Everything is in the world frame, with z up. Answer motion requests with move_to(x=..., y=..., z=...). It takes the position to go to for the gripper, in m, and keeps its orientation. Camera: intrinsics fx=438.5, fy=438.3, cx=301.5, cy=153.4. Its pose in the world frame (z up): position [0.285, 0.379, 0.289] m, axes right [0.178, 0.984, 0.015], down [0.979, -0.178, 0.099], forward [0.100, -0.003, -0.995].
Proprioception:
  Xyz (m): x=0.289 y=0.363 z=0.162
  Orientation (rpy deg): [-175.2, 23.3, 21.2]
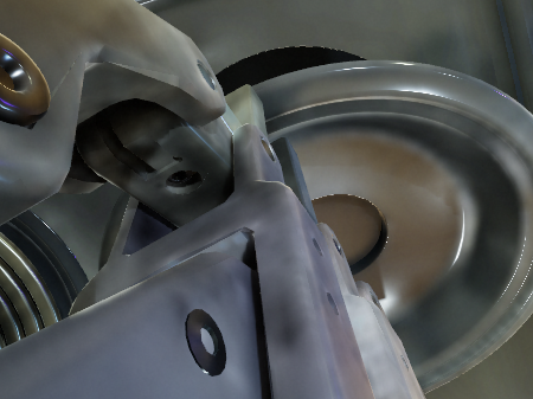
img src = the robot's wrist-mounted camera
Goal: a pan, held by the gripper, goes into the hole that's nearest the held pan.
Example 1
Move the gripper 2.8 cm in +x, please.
move_to(x=0.317, y=0.363, z=0.162)
